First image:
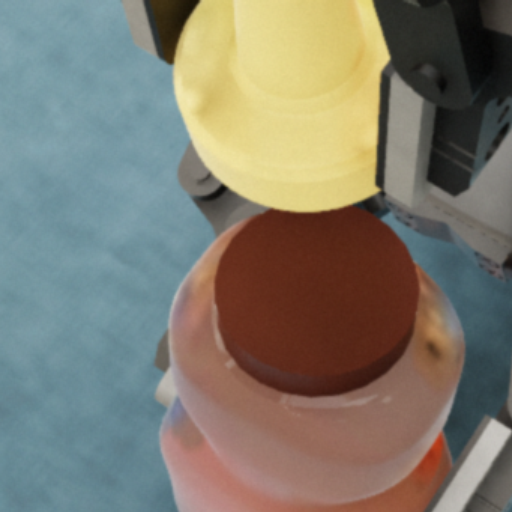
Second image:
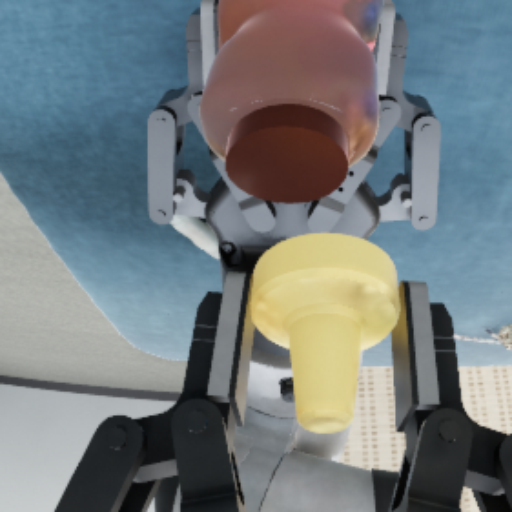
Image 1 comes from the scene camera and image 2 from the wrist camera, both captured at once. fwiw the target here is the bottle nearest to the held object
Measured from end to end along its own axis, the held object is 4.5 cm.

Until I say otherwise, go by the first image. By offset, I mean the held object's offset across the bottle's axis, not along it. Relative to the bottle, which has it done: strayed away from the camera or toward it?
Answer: away
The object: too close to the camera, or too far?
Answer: Too far
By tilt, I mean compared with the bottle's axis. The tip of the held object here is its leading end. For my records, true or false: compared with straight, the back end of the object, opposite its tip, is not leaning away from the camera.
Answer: True
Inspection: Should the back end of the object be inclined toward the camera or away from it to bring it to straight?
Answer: The back end should be inclined 9° away from the camera.
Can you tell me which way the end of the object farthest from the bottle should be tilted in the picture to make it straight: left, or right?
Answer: Right
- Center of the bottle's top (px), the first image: (316, 284)
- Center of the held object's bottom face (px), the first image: (310, 98)
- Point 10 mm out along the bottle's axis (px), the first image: (318, 255)
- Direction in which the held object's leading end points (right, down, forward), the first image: [0.13, 0.31, 0.94]
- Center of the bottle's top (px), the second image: (286, 169)
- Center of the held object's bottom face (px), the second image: (325, 279)
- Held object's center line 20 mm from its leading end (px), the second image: (324, 339)
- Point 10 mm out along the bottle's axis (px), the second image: (285, 196)
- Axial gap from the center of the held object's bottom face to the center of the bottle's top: 28.6 mm
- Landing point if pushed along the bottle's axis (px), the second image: (325, 198)
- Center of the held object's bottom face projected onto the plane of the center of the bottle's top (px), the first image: (306, 195)
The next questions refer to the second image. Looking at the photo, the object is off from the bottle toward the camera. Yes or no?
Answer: No
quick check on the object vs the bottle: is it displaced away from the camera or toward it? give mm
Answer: away from the camera, 14.6 mm
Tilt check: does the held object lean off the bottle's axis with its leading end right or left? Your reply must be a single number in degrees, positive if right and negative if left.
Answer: 1
